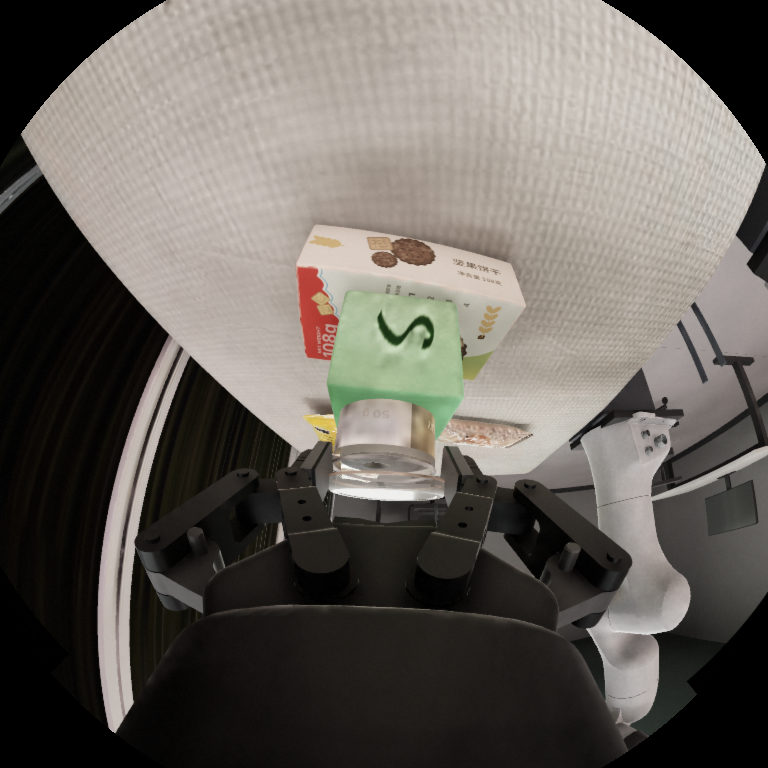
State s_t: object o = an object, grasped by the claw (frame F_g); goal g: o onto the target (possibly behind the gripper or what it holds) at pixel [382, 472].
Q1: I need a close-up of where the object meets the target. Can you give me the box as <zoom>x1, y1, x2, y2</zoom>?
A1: <zoom>310, 370, 520, 580</zoom>
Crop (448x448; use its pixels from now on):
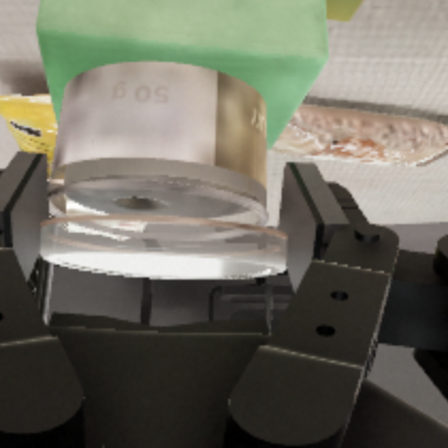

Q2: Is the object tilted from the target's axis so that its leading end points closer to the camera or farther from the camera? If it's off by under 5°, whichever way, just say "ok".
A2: ok

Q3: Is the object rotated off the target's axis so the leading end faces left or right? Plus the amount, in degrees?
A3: left, 1°

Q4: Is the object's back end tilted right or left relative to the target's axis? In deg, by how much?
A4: right, 1°

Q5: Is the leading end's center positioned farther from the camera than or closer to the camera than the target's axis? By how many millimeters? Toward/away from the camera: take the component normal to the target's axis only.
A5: Hard to tell from this view: probably between 11.0 mm closer and 1.0 mm farther. A closer look or another angle would help.
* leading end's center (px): (164, 237)
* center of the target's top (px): (155, 219)
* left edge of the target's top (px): (42, 209)
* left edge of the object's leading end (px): (39, 228)
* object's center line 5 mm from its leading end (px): (163, 257)
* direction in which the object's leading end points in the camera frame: [0.06, -0.89, 0.45]
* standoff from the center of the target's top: 6.0 mm
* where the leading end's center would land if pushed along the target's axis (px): (166, 214)
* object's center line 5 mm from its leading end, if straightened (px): (163, 257)
